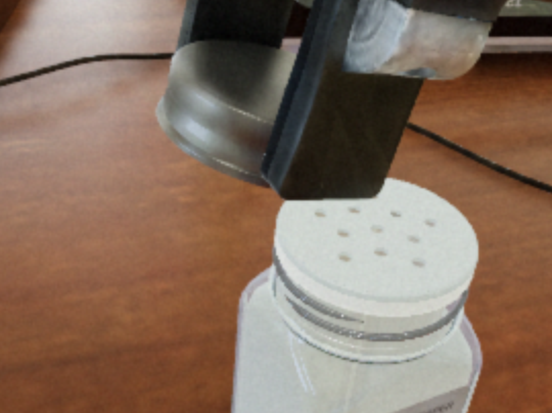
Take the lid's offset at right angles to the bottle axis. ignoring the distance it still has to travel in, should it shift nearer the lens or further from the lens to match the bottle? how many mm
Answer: nearer the lens, 10.9 mm

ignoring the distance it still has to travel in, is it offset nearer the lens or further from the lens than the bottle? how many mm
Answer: further from the lens, 10.9 mm

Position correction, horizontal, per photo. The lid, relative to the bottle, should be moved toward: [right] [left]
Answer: Right

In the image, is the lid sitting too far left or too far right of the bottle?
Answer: Left

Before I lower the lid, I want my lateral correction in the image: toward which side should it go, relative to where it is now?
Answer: The right.

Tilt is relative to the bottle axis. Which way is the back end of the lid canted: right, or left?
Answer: It's canted right.

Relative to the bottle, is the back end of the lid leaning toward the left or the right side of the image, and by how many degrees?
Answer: Toward the right side, 10 degrees

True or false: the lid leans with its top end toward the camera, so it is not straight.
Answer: False
